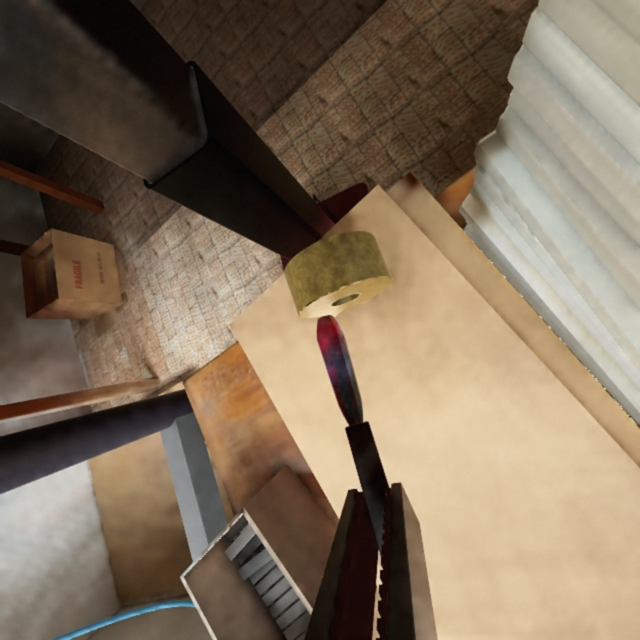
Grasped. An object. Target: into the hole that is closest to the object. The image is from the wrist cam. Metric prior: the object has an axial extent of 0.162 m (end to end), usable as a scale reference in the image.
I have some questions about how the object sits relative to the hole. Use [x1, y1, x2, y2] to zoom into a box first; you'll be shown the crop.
[260, 240, 420, 400]
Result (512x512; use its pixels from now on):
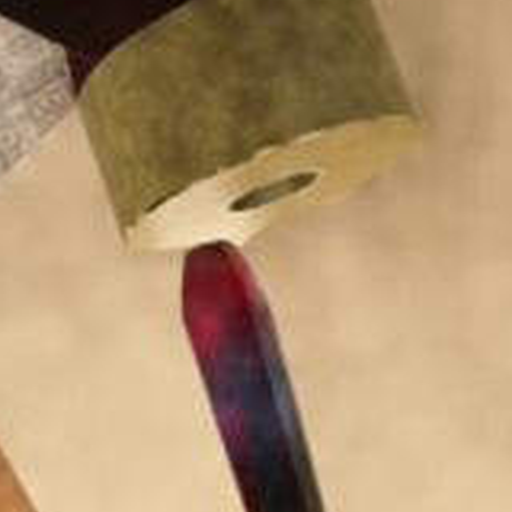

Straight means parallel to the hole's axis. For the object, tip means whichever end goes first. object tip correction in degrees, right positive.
-3

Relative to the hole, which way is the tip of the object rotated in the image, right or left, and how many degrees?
Right, 3 degrees

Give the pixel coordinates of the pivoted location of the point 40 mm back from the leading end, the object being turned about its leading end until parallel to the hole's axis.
(283, 456)

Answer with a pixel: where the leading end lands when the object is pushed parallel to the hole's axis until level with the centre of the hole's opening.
(191, 204)

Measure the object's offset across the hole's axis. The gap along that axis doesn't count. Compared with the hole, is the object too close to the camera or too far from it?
Too close

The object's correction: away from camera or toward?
Away from the camera.

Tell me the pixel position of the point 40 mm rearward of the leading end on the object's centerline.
(271, 461)

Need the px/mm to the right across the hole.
4.8

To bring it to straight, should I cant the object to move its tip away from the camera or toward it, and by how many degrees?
Tip toward the camera, 10°

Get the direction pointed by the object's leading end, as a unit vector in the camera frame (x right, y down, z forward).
[-0.26, -0.91, 0.33]

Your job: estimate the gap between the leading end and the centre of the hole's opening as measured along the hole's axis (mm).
10 mm

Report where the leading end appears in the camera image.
(208, 251)
